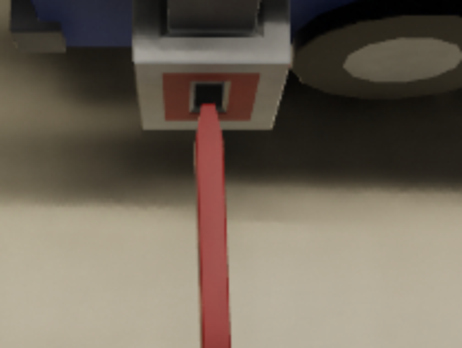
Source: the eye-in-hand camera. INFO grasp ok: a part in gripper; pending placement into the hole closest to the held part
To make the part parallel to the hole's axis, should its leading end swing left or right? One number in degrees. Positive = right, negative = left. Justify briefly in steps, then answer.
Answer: Leading end at [207, 105]
30 mm back along its center line: [213, 310]
If it were straight, that would be at [208, 309]
The difference has a component of 5.2 px right
At about 6.93 px/mm, that's 5.2 / 6.93 = 0.8 mm
Its tail end leans asin(0.8 / 30) = 2° that way, so its leading end points left
Answer: 2
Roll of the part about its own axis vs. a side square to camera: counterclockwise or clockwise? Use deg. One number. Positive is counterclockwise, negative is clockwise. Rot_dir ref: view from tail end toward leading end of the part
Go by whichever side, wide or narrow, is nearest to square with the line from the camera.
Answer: -3
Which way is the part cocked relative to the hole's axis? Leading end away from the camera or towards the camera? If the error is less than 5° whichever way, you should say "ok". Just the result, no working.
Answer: Towards
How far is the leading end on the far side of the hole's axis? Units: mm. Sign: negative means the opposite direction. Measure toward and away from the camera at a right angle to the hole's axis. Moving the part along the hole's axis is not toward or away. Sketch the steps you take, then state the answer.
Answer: Leading end at [207, 105], hole at [209, 97]
Gap along the axis ≈ 3.1 mm
Pushed straight in, it lands at [207, 85]
Its miss has a component of 12.2 px towards the camera
Scale that way ≈ 2.24 px/mm
Offset = 12.2 / 2.24 = 5.4 mm
Answer: -5.4
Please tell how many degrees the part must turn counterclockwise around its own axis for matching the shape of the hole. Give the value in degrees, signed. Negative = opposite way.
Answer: 0
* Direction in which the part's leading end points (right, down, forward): [-0.03, -1.00, -0.02]
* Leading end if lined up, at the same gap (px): [209, 117]
